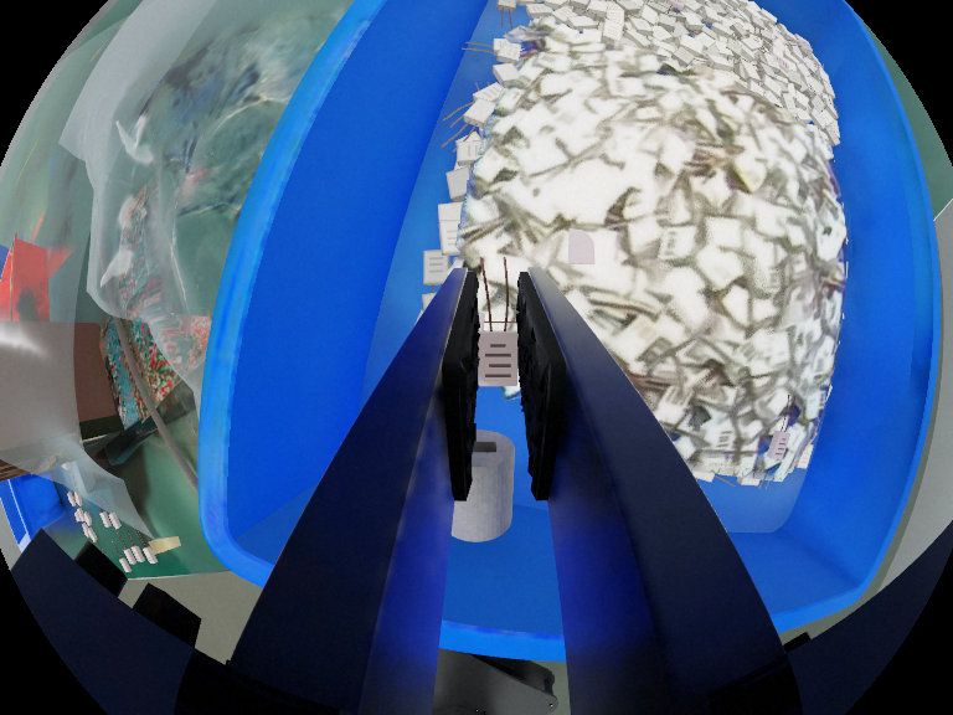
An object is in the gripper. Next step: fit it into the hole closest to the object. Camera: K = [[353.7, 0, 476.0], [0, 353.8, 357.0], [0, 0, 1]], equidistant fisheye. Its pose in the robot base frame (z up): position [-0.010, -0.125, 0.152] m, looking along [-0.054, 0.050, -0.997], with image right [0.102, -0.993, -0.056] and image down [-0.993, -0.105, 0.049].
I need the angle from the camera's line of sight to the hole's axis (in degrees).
61
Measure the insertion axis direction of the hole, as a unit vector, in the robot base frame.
[-0.97, -0.10, -0.21]
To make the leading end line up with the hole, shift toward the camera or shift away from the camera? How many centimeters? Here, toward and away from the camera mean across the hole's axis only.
0.28 cm away
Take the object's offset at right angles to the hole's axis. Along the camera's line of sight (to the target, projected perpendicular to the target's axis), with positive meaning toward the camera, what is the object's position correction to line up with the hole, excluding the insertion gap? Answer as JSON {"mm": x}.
{"mm": -2.8}
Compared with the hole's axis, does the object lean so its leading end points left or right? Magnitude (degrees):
0°
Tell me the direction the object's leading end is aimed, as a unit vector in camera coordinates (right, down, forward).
[0.02, 0.97, 0.23]
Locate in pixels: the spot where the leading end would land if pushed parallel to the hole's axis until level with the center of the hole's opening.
(497, 451)
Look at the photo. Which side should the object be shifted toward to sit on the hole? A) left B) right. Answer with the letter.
A
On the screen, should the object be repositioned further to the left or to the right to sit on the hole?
It should be repositioned further to the left.
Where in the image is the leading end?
(498, 384)
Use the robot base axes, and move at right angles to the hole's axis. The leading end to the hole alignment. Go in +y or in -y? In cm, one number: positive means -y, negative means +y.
-0.67
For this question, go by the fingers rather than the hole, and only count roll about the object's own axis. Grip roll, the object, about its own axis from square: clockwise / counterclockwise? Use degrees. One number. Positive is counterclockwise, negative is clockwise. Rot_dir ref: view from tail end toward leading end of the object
-2
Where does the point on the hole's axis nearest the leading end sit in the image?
(474, 381)
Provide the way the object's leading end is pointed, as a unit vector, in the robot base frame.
[-0.98, -0.11, -0.19]
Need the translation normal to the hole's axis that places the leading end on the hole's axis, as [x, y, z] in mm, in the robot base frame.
[-0.2, 6.7, -2.5]
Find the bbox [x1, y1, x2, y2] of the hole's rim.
[453, 441, 496, 452]
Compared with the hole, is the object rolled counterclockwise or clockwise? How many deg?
1° clockwise
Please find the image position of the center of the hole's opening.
(475, 446)
